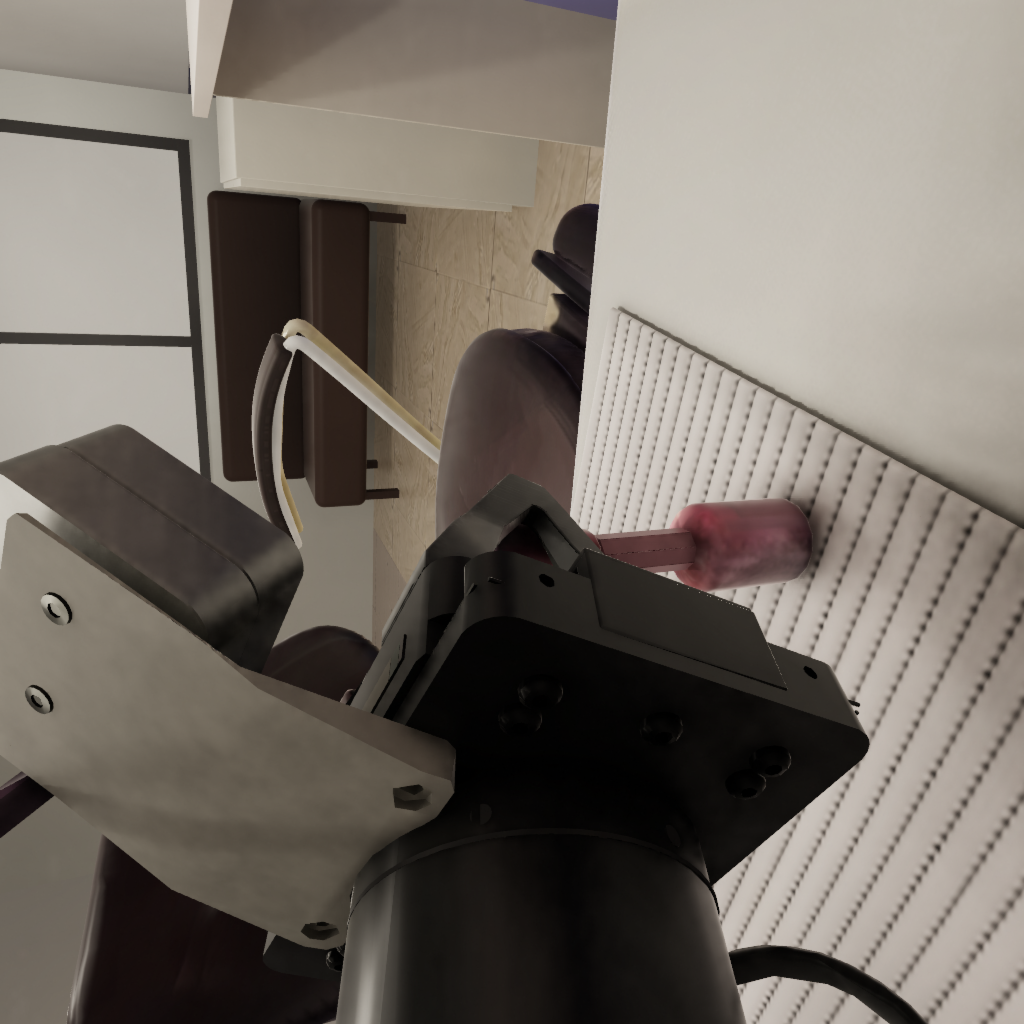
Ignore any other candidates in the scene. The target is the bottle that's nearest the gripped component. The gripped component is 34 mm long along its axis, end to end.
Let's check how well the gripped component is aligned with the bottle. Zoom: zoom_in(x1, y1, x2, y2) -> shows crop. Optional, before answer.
zoom_in(450, 480, 620, 650)
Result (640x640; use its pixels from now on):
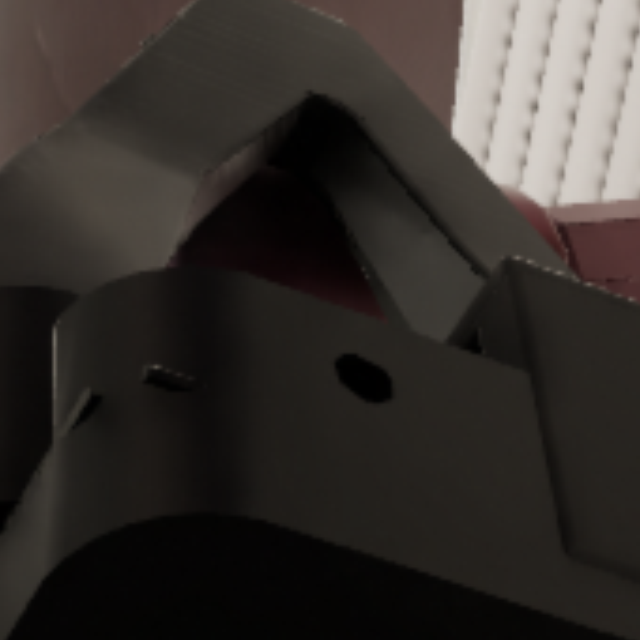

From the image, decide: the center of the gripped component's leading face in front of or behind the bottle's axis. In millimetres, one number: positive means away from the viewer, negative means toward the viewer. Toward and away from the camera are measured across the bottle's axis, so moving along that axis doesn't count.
-0.2

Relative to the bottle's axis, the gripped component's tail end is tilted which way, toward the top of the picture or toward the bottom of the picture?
up

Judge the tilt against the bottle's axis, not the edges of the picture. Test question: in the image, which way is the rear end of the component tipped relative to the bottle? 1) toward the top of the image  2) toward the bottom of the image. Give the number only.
1

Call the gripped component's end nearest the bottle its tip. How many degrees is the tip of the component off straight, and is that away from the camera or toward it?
12°, away from the camera

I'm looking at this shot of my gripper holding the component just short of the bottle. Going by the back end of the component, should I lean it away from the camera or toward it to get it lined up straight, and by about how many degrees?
Away from the camera, 12°
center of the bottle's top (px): (543,290)
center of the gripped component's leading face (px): (504,294)
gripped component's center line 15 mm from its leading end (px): (341,276)
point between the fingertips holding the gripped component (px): (215,146)
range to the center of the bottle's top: 21.2 cm
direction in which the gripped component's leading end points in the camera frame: [0.83, 0.12, 0.55]
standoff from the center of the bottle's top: 3.4 mm
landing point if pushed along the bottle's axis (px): (545,290)
